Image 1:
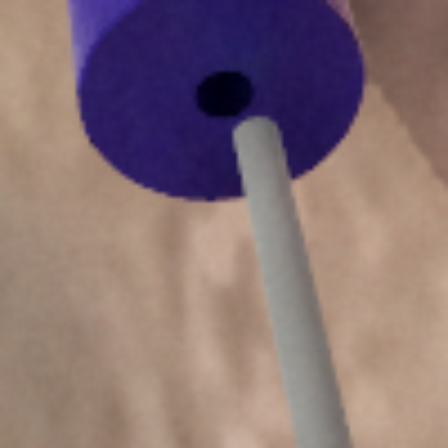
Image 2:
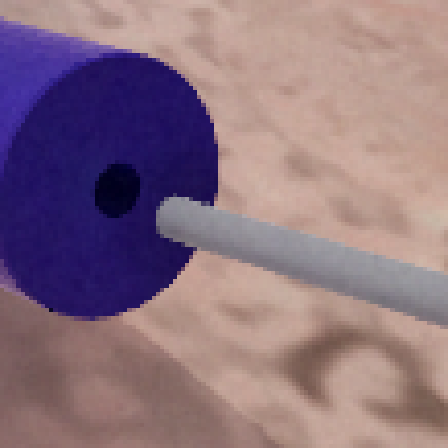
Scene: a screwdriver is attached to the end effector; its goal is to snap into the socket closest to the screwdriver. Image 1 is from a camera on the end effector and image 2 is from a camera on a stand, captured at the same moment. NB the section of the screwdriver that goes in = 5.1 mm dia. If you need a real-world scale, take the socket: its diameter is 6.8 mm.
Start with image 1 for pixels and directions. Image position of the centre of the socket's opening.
[224, 94]
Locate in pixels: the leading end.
[256, 135]
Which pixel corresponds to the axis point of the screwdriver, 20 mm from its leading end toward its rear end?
[281, 250]
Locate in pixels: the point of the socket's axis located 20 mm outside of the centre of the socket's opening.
[246, 209]
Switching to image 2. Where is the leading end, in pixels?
[172, 217]
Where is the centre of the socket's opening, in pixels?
[117, 190]
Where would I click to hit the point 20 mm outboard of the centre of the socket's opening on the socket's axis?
[227, 231]
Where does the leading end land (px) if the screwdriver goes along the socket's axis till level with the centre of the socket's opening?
[130, 201]
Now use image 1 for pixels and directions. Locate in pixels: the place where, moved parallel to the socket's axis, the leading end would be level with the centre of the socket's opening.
[247, 91]
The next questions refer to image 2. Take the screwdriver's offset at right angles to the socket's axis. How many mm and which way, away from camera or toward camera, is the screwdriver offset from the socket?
3 mm away from the camera.
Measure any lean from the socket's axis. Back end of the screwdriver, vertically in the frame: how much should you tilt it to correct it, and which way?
2.6°, down
